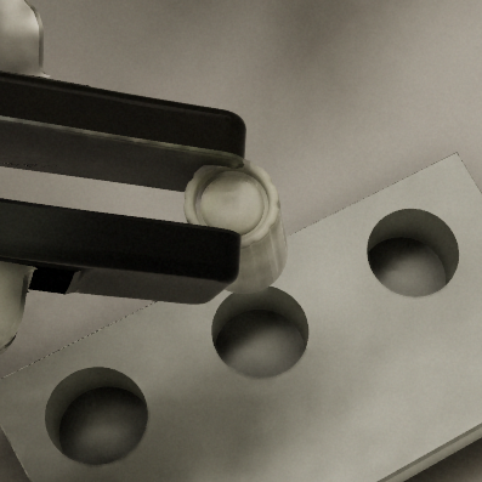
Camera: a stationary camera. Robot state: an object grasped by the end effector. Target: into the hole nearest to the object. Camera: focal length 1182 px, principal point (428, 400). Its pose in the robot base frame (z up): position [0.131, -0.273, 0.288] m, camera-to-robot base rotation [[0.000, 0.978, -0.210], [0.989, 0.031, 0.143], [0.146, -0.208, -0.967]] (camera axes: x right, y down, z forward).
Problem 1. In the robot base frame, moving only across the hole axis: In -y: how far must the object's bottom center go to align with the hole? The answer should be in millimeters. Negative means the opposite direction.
-3.1
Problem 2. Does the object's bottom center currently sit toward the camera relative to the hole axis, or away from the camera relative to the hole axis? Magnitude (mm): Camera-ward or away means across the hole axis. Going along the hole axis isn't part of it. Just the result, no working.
away, 3.6 mm
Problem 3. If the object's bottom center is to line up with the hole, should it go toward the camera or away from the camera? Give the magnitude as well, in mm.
toward, 3.6 mm
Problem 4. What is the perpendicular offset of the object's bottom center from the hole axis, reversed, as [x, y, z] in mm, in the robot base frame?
[3.5, 3.1, 0.0]
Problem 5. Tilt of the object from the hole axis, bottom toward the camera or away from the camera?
away
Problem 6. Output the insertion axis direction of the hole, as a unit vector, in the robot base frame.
[0.00, 0.00, -1.00]
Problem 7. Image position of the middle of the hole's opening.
(260, 331)
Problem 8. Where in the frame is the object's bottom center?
(244, 251)
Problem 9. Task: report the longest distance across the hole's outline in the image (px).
97 px
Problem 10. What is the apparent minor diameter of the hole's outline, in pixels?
92 px
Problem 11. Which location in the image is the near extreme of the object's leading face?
(243, 294)
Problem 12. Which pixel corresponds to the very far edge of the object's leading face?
(244, 208)
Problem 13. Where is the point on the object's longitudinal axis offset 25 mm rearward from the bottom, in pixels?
(232, 208)
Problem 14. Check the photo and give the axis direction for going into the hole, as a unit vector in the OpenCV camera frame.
[-0.15, 0.21, 0.97]
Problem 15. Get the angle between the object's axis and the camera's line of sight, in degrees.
15°
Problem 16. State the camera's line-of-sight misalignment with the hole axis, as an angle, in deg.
15°
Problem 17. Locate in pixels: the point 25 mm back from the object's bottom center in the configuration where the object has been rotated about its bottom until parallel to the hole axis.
(243, 193)
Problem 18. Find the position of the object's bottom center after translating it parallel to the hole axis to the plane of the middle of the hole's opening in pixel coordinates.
(244, 312)
